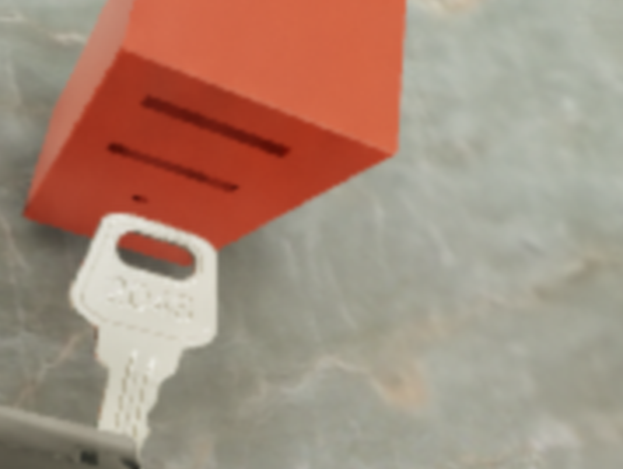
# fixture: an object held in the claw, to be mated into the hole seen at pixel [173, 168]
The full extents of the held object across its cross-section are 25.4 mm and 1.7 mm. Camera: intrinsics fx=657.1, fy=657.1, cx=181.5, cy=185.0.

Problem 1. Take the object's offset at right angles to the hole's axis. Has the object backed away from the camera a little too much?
No
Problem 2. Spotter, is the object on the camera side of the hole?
Yes
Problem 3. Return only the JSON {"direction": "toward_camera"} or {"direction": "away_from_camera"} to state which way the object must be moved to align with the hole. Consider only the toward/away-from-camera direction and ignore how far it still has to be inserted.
{"direction": "away_from_camera"}
